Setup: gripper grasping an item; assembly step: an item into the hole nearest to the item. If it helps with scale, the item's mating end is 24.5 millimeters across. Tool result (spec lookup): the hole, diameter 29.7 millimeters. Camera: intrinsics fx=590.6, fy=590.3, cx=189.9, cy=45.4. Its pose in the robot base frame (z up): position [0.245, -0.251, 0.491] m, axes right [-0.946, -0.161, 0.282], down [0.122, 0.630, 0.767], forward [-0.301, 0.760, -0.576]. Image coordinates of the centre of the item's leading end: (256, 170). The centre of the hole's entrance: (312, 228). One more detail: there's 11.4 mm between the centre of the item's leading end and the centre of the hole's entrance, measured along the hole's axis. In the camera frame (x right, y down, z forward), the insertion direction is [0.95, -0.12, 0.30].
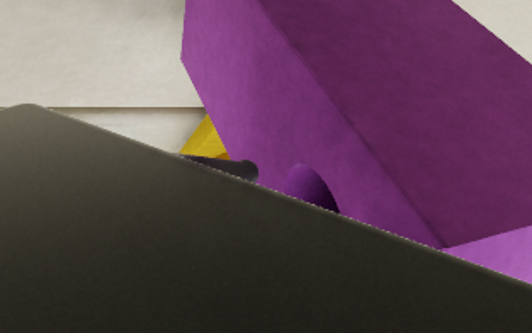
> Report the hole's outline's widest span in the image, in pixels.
137 px
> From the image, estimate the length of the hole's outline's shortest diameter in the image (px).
56 px
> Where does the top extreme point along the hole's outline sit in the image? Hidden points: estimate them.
(296, 164)
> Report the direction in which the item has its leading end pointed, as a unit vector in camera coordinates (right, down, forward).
[0.90, -0.07, 0.44]
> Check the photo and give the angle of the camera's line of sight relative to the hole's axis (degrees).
64 deg
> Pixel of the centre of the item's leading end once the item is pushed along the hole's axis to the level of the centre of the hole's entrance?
(301, 161)
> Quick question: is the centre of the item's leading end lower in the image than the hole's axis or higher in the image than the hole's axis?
Higher
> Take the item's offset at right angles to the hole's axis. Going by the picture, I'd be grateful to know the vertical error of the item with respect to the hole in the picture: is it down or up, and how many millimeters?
Up, 15.1 mm
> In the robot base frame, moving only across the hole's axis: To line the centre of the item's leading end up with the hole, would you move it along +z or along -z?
+z
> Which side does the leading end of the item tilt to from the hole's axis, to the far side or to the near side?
Far side
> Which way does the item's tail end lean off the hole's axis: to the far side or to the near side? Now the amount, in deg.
Near side, 9 deg
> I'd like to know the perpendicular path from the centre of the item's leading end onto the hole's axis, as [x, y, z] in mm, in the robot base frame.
[0.0, 8.0, 13.2]
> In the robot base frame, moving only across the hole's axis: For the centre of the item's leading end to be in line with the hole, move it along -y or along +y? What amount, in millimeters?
+y, 8.0 mm
